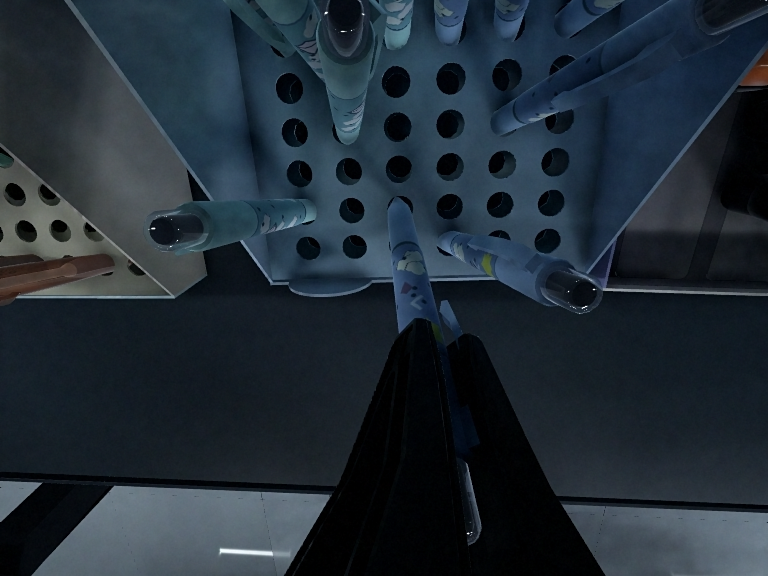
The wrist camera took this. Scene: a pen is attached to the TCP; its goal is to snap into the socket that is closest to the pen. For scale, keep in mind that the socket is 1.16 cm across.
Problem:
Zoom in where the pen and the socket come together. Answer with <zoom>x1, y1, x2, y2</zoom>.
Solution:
<zoom>360, 160, 460, 260</zoom>
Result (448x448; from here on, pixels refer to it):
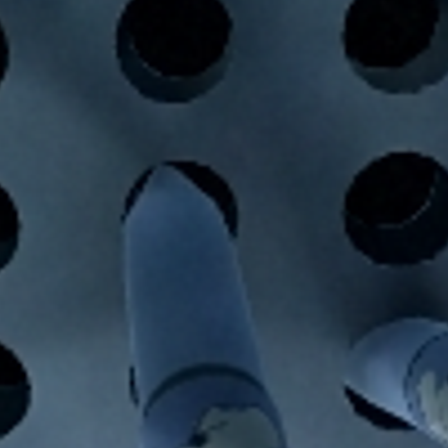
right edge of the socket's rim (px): (239, 220)
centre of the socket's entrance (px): (180, 219)
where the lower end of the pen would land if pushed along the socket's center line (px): (164, 173)
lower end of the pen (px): (164, 174)
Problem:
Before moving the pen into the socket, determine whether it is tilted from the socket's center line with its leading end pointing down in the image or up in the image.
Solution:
up
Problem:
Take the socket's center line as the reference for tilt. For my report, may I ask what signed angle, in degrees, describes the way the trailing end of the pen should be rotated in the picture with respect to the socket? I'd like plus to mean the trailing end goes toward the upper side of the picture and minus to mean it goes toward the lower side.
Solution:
+13°
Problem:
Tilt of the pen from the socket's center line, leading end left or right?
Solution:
left
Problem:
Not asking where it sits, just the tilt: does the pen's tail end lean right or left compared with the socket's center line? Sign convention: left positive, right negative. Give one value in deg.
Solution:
-7
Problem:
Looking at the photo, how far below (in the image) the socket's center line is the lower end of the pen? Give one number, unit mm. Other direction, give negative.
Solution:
-4.5
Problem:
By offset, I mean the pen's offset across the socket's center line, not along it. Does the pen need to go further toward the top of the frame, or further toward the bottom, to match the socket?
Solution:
Further toward the bottom
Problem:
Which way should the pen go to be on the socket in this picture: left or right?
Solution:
right
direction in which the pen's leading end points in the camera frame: [-0.04, -0.56, 0.83]
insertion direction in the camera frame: [0.08, -0.36, 0.93]
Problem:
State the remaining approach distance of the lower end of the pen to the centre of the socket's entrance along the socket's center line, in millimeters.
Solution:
Unclear from nearly end-on: roughly 0 to 13 mm. A side view would help.
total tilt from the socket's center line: 15°
